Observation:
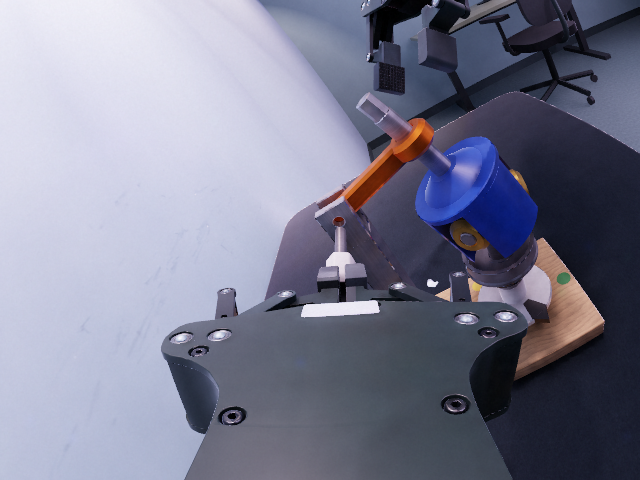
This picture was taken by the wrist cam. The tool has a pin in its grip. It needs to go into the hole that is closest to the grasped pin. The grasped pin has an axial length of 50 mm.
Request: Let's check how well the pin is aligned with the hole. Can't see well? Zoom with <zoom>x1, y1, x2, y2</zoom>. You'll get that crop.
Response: <zoom>280, 180, 380, 280</zoom>
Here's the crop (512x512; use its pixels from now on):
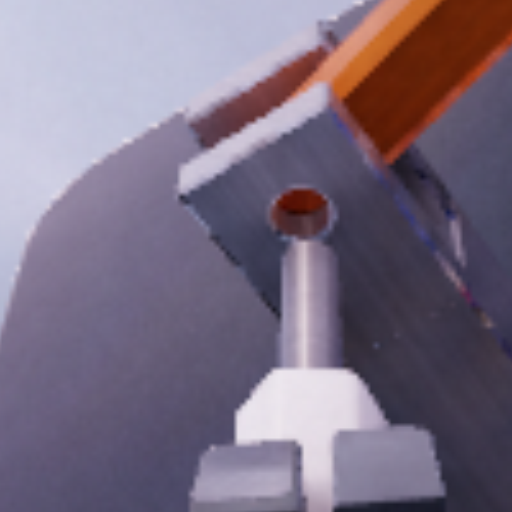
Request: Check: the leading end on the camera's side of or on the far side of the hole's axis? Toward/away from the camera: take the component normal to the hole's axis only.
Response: Far side
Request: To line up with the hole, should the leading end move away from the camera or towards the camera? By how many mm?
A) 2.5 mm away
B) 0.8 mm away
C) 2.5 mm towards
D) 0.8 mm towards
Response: C
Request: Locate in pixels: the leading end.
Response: [310, 259]
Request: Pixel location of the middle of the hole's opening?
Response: [301, 215]
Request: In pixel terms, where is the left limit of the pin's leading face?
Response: [282, 259]
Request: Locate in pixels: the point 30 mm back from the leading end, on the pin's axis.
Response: [311, 432]
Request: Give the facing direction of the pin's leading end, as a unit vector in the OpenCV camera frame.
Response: [0.05, -0.56, 0.83]
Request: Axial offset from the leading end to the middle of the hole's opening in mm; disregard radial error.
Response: 5.1 mm
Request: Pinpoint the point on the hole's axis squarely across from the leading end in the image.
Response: [301, 239]
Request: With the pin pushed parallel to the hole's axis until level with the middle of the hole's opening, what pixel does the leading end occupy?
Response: [309, 234]
